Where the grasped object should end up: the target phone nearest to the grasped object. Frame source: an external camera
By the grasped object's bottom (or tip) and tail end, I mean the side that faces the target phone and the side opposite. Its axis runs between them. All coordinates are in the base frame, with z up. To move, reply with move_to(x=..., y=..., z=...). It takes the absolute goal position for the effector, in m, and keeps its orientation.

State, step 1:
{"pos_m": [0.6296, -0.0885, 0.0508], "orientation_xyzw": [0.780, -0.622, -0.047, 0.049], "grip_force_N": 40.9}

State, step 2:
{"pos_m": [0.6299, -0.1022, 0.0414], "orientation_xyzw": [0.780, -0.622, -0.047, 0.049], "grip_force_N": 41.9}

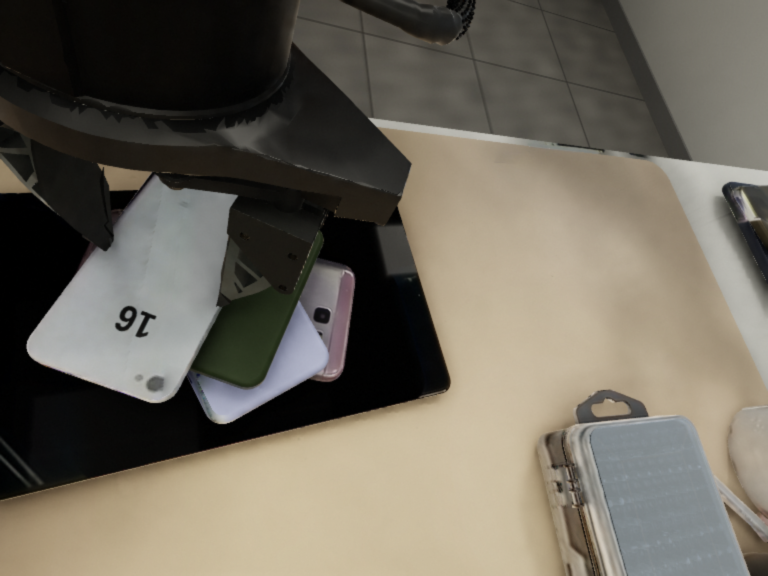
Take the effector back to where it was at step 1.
move_to(x=0.6296, y=-0.0885, z=0.0508)

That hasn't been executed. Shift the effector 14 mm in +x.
move_to(x=0.6439, y=-0.1022, z=0.0414)
